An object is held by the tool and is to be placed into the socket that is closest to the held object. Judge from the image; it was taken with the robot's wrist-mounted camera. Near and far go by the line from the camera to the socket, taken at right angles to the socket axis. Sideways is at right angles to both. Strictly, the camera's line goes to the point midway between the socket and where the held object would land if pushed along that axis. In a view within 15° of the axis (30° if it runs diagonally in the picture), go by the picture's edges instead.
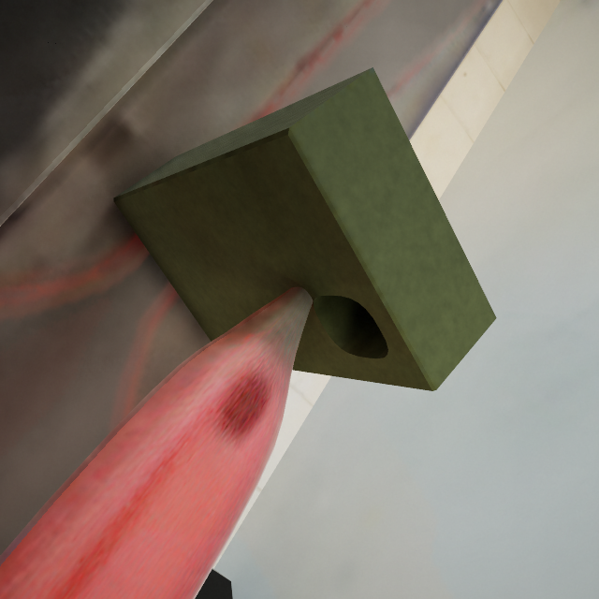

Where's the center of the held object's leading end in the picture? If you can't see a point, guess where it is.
[301, 295]
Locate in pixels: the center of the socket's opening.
[349, 327]
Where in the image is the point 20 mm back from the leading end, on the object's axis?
[234, 380]
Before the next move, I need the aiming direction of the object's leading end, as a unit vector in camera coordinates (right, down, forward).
[0.51, -0.66, 0.55]
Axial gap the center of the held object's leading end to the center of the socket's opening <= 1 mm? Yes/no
Yes
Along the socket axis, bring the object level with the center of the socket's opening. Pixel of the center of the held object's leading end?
[302, 293]
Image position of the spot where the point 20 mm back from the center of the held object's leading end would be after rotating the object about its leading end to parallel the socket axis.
[217, 371]
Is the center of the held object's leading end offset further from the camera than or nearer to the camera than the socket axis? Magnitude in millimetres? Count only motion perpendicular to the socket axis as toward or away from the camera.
Further, 4 mm
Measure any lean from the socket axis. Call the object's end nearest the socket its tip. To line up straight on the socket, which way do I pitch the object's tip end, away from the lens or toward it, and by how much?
Toward the lens, 6°
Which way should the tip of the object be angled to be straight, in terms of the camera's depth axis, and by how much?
Toward the camera, 6°
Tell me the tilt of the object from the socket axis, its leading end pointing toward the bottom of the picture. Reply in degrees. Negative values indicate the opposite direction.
-8
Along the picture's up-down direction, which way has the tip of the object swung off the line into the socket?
Upward
